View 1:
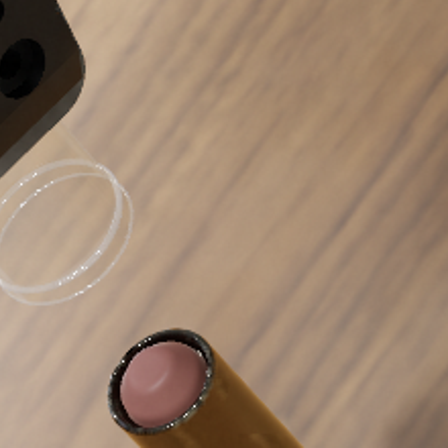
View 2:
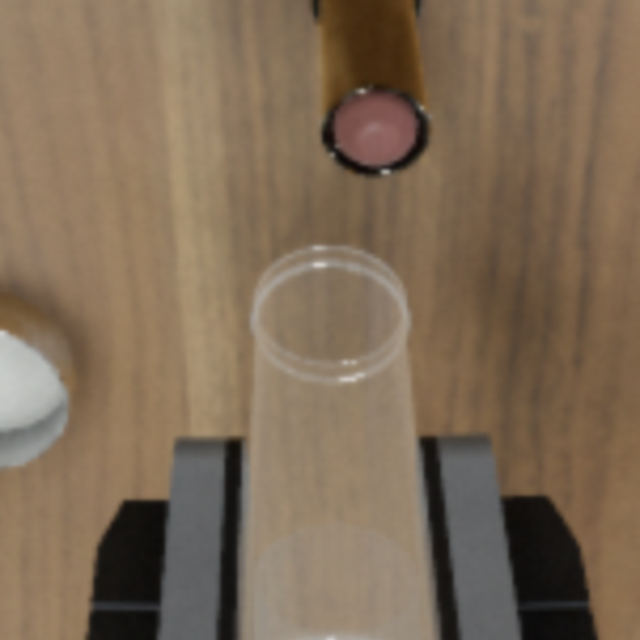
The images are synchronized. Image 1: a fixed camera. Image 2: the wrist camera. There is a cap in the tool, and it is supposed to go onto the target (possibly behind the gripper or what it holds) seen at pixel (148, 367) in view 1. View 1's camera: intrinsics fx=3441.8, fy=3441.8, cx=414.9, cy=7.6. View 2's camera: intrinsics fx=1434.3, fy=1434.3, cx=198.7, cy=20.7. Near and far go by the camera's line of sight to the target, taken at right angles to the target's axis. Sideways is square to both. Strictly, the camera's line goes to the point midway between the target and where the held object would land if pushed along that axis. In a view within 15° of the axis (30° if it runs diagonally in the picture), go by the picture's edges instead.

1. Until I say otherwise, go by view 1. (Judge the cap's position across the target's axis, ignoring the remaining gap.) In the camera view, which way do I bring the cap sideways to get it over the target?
To the left
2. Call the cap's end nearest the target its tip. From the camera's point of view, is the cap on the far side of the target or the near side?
The near side
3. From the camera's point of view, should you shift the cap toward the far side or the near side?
The far side
